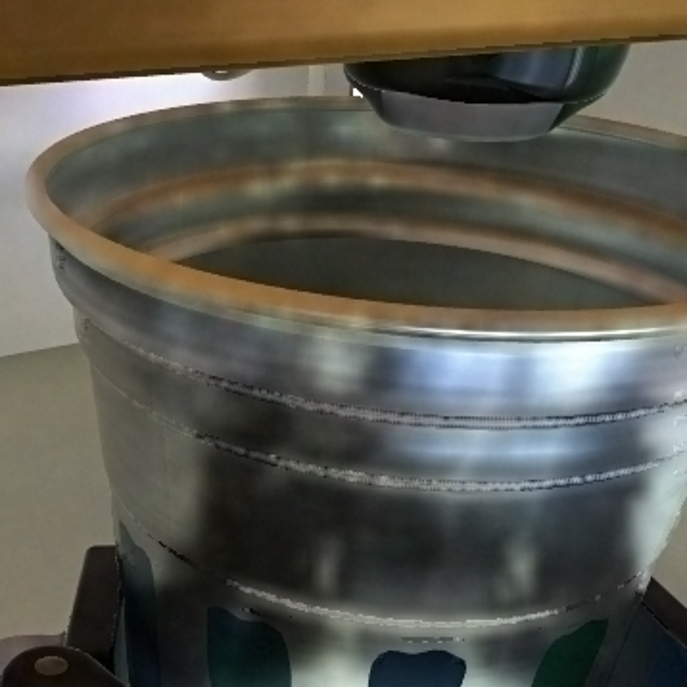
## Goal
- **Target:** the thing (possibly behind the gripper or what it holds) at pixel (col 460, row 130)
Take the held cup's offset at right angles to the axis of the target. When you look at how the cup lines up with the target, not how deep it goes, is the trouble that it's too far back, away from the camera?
Yes

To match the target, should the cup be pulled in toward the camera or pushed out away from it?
Pulled in

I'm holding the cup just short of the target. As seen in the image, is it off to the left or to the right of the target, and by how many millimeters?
To the left, 5 mm

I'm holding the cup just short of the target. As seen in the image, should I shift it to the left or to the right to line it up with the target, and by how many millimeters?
To the right, 5 mm

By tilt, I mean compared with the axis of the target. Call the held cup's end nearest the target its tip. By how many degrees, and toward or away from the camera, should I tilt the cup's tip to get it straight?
4 degrees, toward the camera.

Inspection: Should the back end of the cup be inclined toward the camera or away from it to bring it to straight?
The back end should be inclined 4° away from the camera.

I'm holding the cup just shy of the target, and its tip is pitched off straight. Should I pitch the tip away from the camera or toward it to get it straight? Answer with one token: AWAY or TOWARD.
TOWARD
